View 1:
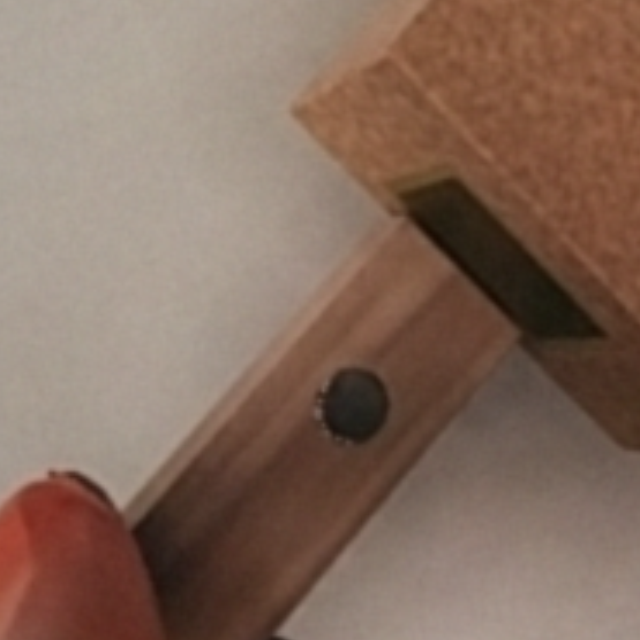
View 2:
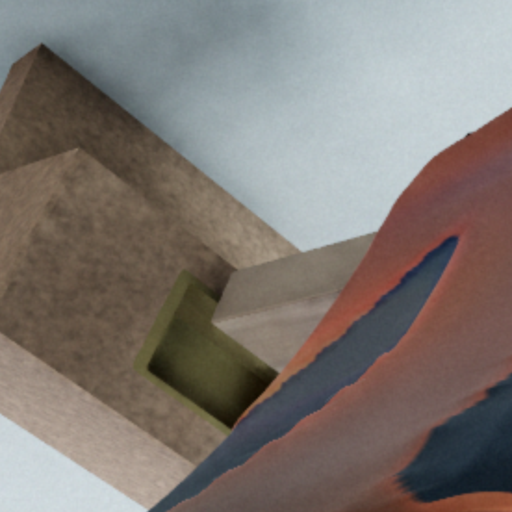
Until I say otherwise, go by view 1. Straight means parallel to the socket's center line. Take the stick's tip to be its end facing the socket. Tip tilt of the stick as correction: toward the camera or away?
As correction, the tip should be tilted 5° away from the camera.
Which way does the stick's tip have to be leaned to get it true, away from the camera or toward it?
Away
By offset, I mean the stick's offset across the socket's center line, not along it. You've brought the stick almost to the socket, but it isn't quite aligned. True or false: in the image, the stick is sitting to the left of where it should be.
True
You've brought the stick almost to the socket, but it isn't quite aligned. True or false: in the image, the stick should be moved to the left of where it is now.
False
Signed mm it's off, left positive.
3.2 mm
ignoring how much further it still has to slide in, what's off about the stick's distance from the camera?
it's too far
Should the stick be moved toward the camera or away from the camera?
toward the camera
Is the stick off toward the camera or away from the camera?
away from the camera
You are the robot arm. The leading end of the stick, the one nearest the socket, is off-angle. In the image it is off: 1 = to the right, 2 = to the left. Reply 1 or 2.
1
